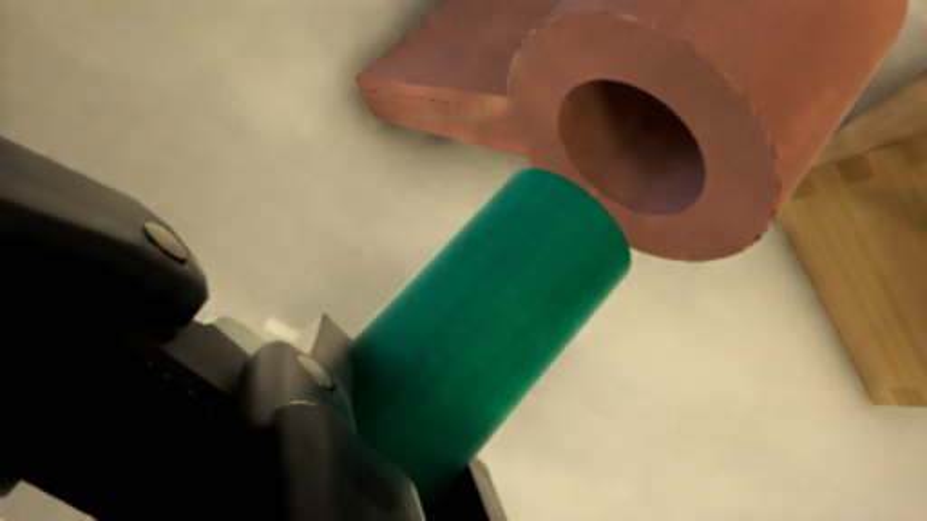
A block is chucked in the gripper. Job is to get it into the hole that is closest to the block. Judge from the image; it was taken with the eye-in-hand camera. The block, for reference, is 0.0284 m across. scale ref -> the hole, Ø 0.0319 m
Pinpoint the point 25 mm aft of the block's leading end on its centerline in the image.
[483, 318]
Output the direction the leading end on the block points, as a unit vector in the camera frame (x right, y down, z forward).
[0.65, -0.68, 0.33]
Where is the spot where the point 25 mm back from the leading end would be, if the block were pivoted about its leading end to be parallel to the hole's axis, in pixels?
[488, 318]
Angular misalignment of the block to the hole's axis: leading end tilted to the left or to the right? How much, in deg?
right, 1.2 degrees
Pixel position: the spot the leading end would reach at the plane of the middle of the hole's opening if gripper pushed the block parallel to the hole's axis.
[619, 166]
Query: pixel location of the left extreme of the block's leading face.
[512, 174]
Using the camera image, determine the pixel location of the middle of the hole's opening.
[627, 151]
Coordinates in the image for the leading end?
[569, 224]
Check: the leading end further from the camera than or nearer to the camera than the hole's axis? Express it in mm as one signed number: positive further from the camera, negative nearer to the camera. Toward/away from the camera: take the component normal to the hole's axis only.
+5
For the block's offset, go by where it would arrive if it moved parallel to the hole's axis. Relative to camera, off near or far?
Far
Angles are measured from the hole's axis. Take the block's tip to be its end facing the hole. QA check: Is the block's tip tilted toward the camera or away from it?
The tip is tilted 4.3° toward the camera.
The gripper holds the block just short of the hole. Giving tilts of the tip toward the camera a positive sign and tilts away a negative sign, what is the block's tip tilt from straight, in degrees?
+4.3°
